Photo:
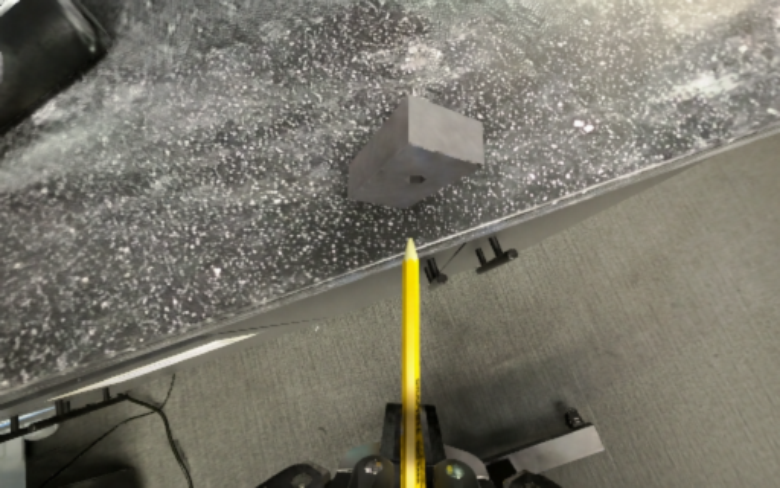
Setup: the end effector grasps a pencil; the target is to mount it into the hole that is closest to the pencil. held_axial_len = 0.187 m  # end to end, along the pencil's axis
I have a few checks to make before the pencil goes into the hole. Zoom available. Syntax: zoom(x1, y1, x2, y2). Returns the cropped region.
zoom(300, 140, 510, 350)
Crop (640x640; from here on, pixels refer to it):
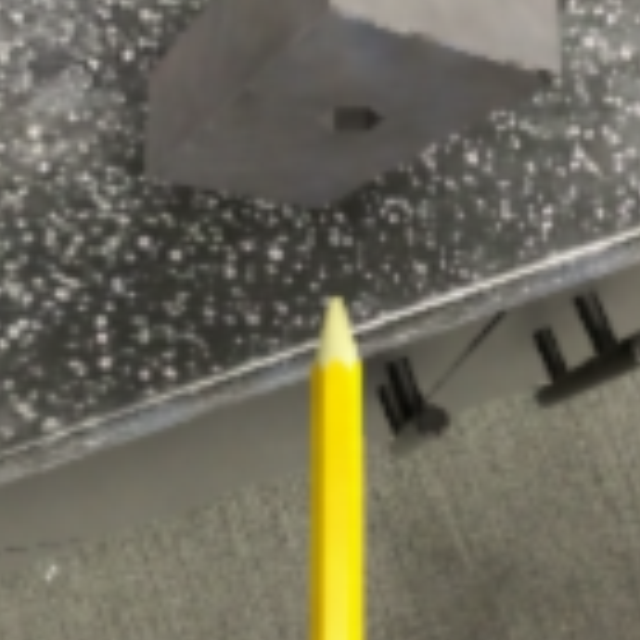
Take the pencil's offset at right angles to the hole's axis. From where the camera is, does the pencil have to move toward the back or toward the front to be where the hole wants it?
back
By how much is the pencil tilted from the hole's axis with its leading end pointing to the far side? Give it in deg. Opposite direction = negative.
-2
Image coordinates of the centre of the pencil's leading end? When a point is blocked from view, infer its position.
(336,296)
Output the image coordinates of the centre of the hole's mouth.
(350,119)
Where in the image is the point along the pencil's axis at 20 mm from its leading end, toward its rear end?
(336,428)
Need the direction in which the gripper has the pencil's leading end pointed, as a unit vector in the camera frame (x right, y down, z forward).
[0.01, -0.99, 0.16]
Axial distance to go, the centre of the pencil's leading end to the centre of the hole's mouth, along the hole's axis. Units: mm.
30.5 mm
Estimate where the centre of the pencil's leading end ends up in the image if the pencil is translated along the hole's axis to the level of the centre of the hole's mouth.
(335,109)
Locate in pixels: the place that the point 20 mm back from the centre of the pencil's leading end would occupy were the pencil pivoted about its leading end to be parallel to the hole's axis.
(336,427)
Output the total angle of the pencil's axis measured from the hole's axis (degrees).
2°
